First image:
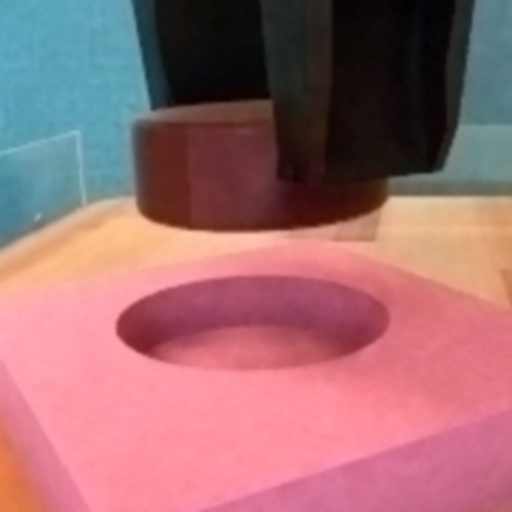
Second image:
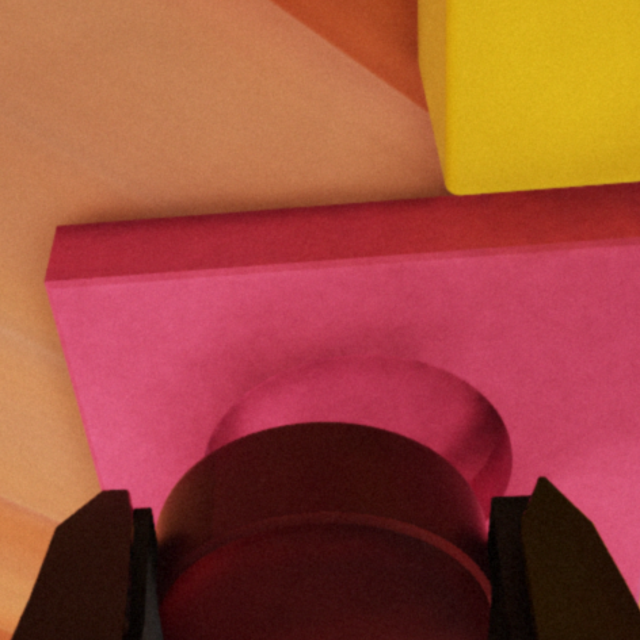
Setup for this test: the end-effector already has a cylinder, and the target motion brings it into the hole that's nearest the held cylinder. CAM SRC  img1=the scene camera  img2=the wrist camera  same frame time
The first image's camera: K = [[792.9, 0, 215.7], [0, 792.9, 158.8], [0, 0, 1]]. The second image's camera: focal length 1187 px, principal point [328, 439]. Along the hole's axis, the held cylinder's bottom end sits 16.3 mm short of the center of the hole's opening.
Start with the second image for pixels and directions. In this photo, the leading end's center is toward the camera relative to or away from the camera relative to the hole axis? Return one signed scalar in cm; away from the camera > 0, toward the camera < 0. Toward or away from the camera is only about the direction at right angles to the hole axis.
-0.6

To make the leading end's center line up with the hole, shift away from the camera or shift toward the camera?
away

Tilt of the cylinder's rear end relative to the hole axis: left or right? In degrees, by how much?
left, 1°

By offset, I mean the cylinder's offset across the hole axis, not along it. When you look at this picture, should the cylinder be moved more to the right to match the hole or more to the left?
right

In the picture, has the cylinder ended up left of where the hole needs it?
Yes
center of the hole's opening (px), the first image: [251, 315]
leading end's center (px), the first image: [261, 206]
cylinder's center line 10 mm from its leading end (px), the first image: [259, 147]
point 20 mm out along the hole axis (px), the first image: [246, 194]
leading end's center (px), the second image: [320, 535]
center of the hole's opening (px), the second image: [357, 475]
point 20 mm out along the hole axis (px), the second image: [367, 582]
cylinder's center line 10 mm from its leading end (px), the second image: [322, 595]
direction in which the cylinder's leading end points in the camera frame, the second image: [-0.03, -0.68, 0.73]
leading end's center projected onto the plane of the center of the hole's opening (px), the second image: [316, 448]
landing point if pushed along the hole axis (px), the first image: [265, 299]
